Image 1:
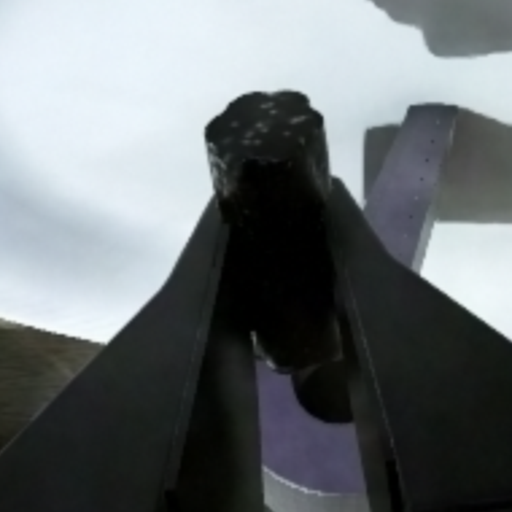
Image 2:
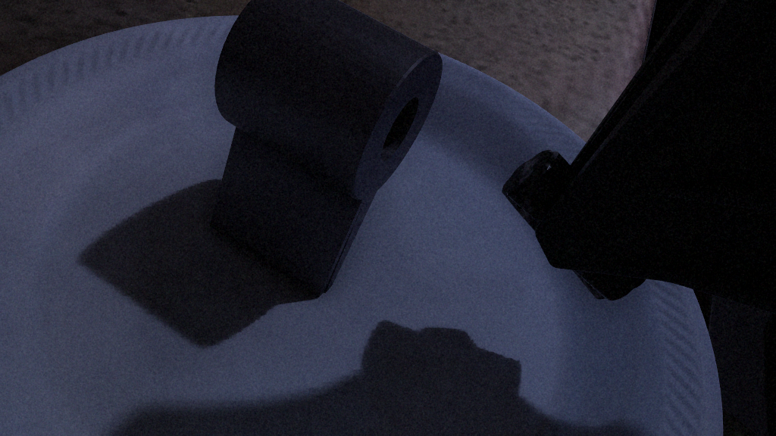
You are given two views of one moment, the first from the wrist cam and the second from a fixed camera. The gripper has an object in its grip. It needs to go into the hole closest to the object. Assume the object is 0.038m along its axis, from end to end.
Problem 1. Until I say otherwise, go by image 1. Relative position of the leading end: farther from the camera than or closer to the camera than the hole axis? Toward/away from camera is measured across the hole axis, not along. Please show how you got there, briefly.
Image 1: leading end at (298, 335), hole at (340, 371)
Image 2: leading end at (527, 170), hole at (400, 129)
Let g be the gap along the axis, d the offset away from image 1's camera, and s the offset to the right in image 1
s ≈ -6.2 mm
In image 1 it looks 5.2 mm out along the axis: 0.27 g + 0.96 d + 0.05 s = 5.2
In image 2 it looks 30.9 mm out along the axis: 0.97 g + 0.17 d - 0.19 s = 30.9
Solving: g = 31.2 mm, d = -3.0 mm
Final answer: closer

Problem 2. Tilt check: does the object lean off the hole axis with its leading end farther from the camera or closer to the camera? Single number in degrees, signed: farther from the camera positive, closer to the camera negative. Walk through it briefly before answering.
If it were straight, the object would be seen about 17° from end-on
It's seen about 45° from end-on
Its back end leans 45 - 17 = 28° farther from the camera, so its leading end points closer to the camera
Final answer: -28

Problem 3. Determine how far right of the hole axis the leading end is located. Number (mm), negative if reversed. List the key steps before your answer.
Leading end at (298, 335), hole at (340, 371)
Gap along the axis ≈ 31.3 mm
Pushed straight in, it lands at (304, 391)
Its miss has a component of 37.5 px left
Scale that way ≈ 6.09 px/mm
Offset = 37.5 / 6.09 = 6.2 mm
Final answer: -6.2

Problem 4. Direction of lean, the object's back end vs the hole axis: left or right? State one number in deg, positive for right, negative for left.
-4
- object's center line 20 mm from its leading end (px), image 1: (280, 229)
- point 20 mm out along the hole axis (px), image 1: (340, 335)
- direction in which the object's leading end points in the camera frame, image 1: [0.12, 0.79, 0.60]
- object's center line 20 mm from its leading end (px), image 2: (579, 229)
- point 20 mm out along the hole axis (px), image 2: (471, 170)
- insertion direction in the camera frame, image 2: [-0.84, -0.51, 0.20]
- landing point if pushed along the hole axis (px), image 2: (415, 108)

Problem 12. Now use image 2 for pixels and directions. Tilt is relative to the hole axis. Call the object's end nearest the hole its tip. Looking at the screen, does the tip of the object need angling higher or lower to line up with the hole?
Lower
